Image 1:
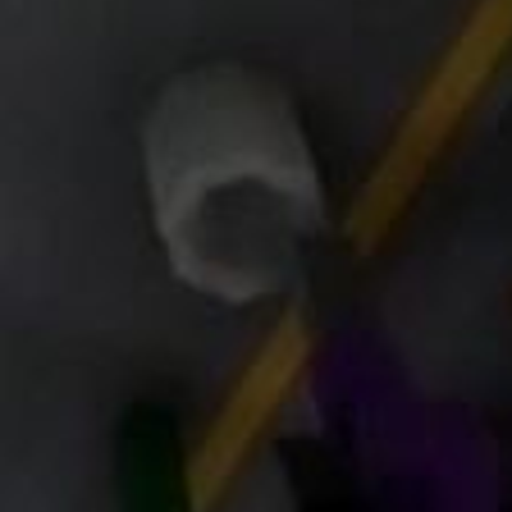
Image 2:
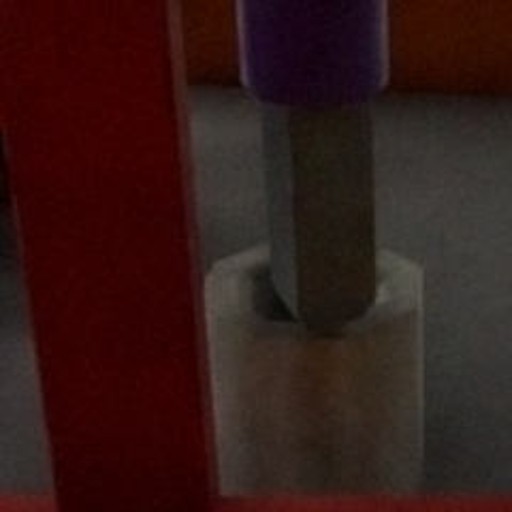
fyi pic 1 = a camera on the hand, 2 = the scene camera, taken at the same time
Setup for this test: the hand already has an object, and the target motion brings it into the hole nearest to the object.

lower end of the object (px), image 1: [317, 248]
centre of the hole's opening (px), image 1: [245, 227]
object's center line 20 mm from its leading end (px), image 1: [348, 348]
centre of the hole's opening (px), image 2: [312, 283]
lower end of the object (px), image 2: [325, 314]
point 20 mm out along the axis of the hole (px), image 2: [305, 105]
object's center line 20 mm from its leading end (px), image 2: [317, 126]
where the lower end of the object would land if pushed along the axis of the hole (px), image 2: [325, 329]
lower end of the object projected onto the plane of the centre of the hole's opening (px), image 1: [315, 241]
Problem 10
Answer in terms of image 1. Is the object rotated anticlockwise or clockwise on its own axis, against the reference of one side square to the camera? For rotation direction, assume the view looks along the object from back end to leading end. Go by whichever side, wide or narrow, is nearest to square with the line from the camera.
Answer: clockwise
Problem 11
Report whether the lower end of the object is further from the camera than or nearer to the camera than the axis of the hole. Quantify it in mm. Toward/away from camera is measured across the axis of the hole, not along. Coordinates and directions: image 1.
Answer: further, 4.6 mm
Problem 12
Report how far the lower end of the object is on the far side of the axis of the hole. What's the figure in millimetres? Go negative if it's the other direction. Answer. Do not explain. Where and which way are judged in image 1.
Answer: 4.6
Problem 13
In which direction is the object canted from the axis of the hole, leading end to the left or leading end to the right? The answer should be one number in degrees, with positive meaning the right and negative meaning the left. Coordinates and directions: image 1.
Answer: 0
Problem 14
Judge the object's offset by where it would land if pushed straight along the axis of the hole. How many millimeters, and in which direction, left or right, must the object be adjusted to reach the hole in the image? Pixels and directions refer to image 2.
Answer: 1.1 mm, left
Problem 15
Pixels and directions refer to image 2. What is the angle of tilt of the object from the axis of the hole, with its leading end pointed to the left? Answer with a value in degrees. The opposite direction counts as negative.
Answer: 0
